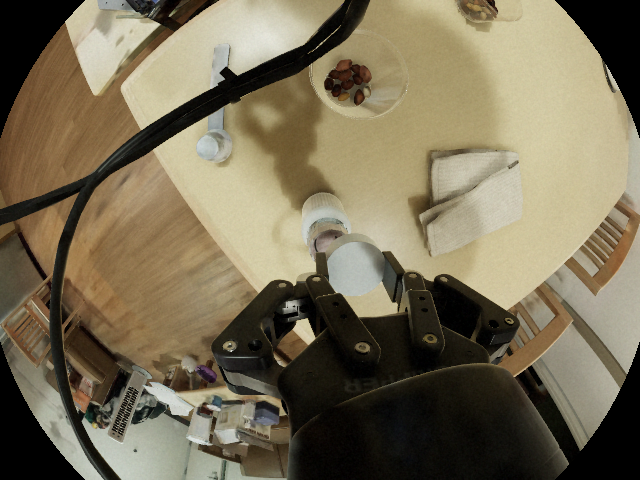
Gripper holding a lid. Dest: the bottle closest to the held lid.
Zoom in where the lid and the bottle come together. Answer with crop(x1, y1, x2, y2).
crop(270, 170, 400, 300)
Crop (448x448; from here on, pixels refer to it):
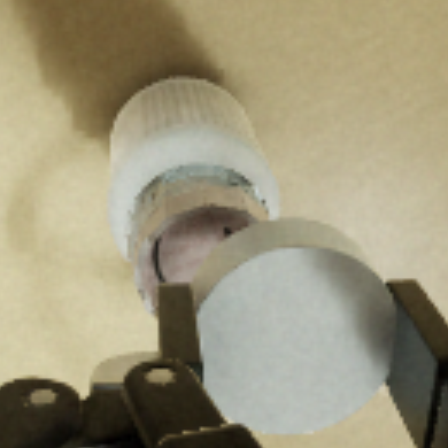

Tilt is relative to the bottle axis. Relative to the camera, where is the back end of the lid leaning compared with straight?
Toward the camera

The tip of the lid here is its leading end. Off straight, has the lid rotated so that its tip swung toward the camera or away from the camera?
Away from the camera

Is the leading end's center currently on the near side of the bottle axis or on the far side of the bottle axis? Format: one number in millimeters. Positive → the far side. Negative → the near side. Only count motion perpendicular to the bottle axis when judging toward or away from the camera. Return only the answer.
-0.5

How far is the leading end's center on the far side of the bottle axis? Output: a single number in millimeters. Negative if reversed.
-0.5

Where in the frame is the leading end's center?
[284, 311]

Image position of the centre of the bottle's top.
[210, 273]

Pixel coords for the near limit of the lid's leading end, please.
[261, 220]

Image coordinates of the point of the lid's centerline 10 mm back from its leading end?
[291, 331]

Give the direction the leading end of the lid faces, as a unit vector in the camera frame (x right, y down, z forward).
[-0.02, -0.35, 0.94]

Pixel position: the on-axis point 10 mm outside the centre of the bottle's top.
[214, 294]

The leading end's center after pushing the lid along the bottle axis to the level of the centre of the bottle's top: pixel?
[265, 256]

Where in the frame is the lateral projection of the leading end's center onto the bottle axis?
[222, 330]
